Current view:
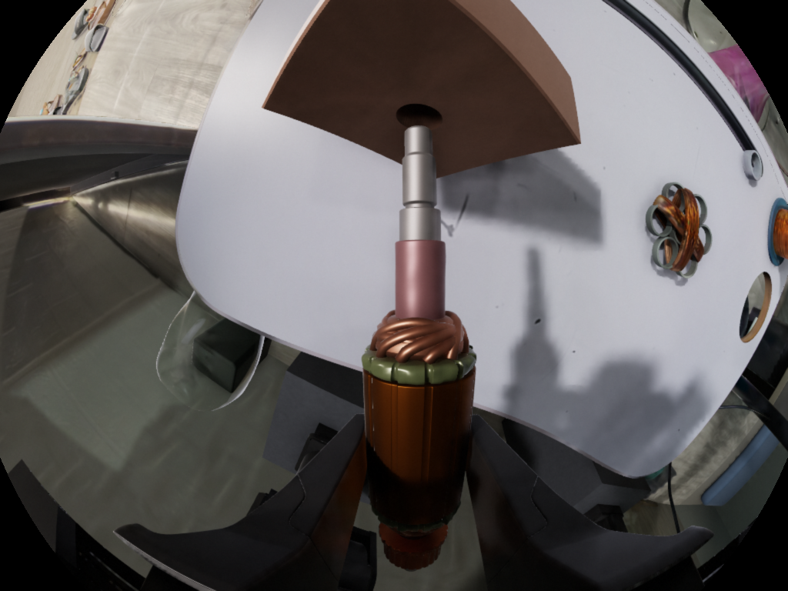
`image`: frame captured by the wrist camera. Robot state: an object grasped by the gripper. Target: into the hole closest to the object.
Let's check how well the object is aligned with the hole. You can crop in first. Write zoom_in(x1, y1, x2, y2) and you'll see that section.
zoom_in(310, 30, 560, 280)
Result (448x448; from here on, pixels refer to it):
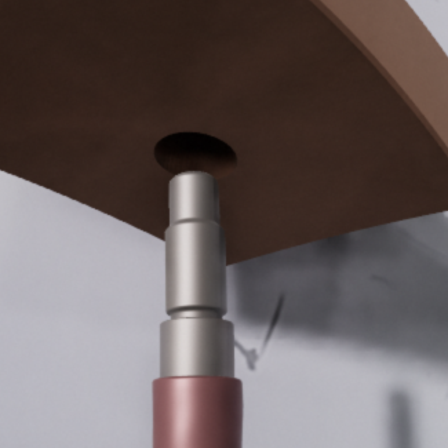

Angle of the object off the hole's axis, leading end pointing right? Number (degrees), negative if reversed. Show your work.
Leading end at [193, 179]
30 mm back along its center line: [196, 359]
If it were straight, that would be at [165, 351]
The difference has a component of 32.6 px right
At about 6.79 px/mm, that's 32.6 / 6.79 = 4.8 mm
Its back end leans asin(4.8 / 30) = 9° that way, so its leading end points left
Answer: -9

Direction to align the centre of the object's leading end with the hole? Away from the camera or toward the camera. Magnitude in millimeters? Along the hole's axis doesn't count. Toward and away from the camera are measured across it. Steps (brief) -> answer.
Leading end at [193, 179], hole at [195, 157]
Gap along the axis ≈ 8.1 mm
Pushed straight in, it lands at [199, 142]
Its miss has a component of 15.7 px toward the camera
Scale that way ≈ 3.34 px/mm
Offset = 15.7 / 3.34 = 4.7 mm
Answer: Away, 4.7 mm

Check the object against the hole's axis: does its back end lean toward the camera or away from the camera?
Away
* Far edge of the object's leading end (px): [191, 189]
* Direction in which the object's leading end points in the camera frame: [0.00, -1.00, -0.10]
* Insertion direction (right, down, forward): [0.16, -0.99, 0.03]
